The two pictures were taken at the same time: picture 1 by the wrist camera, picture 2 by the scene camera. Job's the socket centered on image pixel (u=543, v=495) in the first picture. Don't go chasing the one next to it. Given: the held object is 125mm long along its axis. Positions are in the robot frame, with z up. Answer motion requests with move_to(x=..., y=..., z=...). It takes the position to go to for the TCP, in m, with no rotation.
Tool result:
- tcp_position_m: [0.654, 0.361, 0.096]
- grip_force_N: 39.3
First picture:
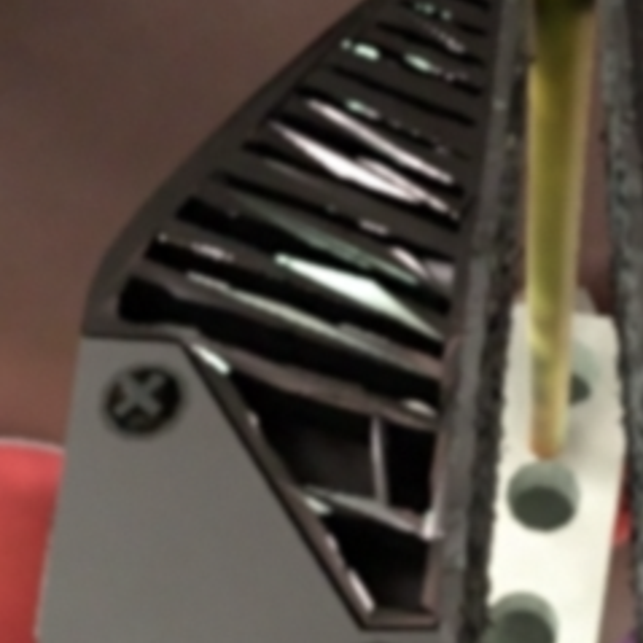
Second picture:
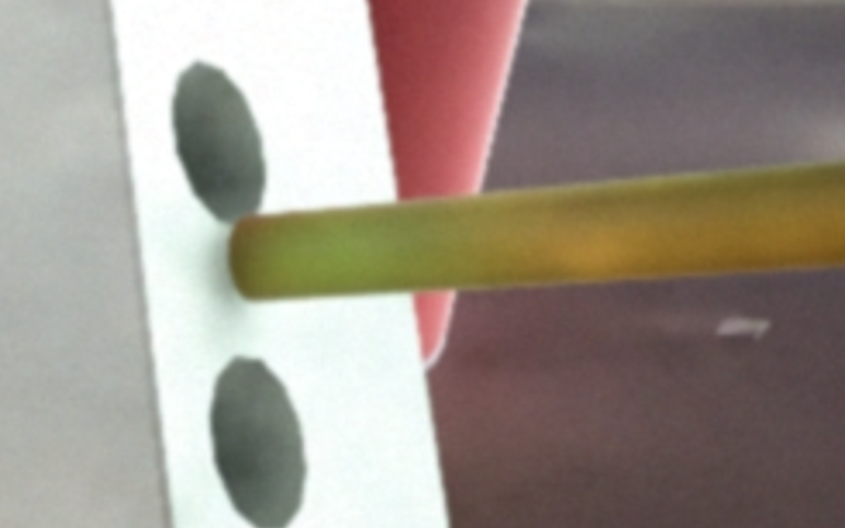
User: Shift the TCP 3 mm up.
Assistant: move_to(x=0.654, y=0.361, z=0.099)
